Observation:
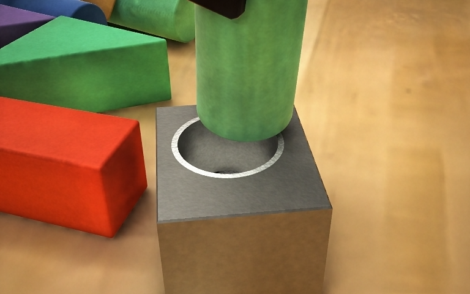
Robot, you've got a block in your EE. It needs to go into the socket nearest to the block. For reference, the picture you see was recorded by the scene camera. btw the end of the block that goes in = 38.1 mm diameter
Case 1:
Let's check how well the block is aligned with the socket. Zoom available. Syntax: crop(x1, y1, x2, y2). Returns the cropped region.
crop(150, 0, 390, 240)
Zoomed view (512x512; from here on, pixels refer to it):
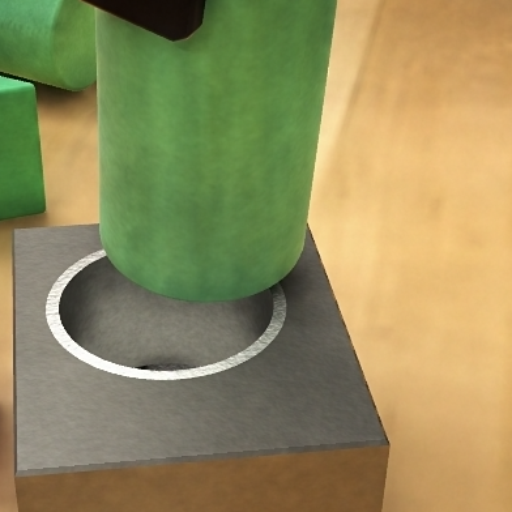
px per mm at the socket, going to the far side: 3.2
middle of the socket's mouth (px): (166,303)
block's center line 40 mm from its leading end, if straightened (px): (202,31)
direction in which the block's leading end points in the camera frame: [-0.03, 0.70, 0.71]
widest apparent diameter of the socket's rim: 214 px
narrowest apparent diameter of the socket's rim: 126 px
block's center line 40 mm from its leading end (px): (212,50)
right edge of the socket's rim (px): (273,302)
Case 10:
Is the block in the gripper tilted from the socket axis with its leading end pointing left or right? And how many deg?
left, 2 degrees
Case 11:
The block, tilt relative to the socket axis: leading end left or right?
left
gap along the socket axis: 7.0 mm
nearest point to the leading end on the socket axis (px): (165,271)
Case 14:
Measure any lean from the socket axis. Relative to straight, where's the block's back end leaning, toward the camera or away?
It's leaning toward the camera.
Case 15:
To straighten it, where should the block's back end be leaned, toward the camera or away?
It should be leaned away from the camera.
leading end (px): (202,233)
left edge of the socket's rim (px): (58,303)
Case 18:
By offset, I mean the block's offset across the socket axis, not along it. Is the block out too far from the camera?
Yes
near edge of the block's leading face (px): (203,305)
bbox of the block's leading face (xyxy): [100, 169, 304, 304]
